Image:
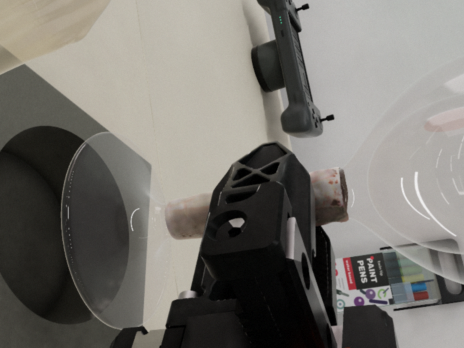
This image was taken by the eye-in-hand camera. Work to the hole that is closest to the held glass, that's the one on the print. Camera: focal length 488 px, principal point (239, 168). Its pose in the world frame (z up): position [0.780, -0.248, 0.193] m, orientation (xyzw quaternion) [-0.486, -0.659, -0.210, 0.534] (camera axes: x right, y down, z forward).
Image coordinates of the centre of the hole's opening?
(69, 221)
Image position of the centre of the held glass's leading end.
(123, 228)
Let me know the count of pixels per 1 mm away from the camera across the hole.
1.9
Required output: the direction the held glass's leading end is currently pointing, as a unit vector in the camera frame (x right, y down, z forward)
[-0.94, 0.17, 0.28]
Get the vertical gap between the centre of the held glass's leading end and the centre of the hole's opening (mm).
21.2 mm
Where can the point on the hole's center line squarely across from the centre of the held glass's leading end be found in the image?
(117, 209)
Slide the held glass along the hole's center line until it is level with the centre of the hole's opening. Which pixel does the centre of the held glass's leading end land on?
(75, 239)
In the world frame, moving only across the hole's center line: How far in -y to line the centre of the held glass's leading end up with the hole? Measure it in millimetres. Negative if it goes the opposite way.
4.1
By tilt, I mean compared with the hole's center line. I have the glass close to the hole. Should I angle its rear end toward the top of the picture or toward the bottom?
Top
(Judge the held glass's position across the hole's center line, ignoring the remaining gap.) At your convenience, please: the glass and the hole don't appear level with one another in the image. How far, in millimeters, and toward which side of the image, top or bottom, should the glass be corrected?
Toward the top, 7.0 mm
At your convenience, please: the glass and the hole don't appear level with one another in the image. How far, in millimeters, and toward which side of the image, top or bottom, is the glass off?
Toward the bottom, 7.0 mm
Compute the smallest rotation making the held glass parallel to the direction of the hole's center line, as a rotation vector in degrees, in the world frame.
[5, -2, 0]
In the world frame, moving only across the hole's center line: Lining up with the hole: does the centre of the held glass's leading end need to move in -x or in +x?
-x
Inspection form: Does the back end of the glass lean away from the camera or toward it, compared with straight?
The back end leans 4° away from the camera.
